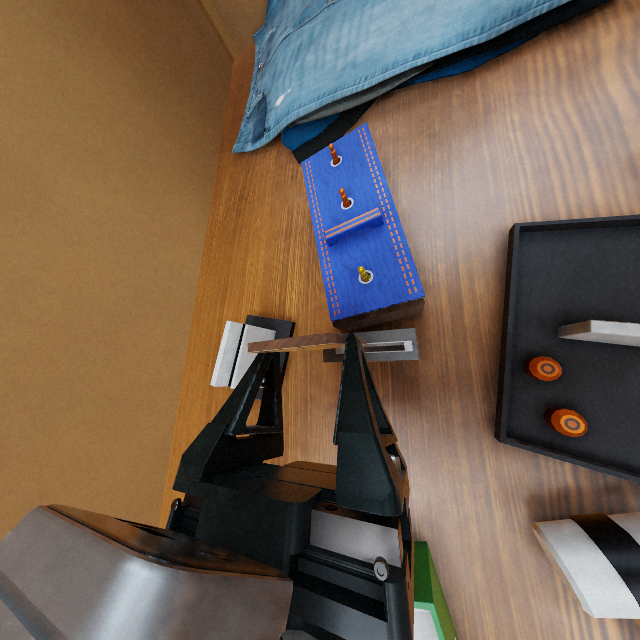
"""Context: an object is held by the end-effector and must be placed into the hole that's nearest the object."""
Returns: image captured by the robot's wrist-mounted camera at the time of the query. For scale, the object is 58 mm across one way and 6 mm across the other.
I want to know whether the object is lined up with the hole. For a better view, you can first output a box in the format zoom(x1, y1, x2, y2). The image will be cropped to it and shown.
zoom(210, 230, 420, 440)
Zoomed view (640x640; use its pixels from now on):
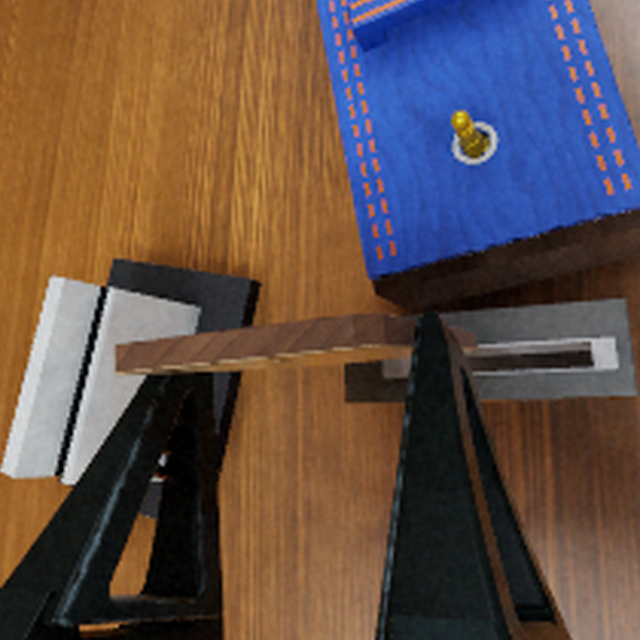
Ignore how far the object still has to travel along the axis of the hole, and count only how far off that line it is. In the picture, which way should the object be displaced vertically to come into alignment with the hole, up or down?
Down
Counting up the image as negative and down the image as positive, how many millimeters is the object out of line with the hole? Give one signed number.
-3.9 mm
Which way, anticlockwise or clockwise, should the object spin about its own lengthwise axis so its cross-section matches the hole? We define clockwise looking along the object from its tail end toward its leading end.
clockwise
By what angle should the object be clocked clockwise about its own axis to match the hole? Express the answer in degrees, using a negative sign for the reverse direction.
2.4
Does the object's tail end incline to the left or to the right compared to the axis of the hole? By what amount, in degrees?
right, 1.1°
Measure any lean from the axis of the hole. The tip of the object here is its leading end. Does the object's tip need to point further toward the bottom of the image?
Yes
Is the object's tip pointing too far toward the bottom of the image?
No
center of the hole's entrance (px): [490, 359]
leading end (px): [391, 349]
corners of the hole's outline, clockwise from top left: [400, 352], [591, 341], [594, 367], [401, 375]
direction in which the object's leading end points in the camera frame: [0.38, 0.12, 0.92]
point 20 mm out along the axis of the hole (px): [479, 354]
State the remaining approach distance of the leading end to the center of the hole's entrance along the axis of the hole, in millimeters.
Can't tell exactly when looking along the axis: probably 0 to 18 mm. A side view would help.
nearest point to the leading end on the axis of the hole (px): [489, 358]
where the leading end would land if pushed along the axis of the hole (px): [393, 350]
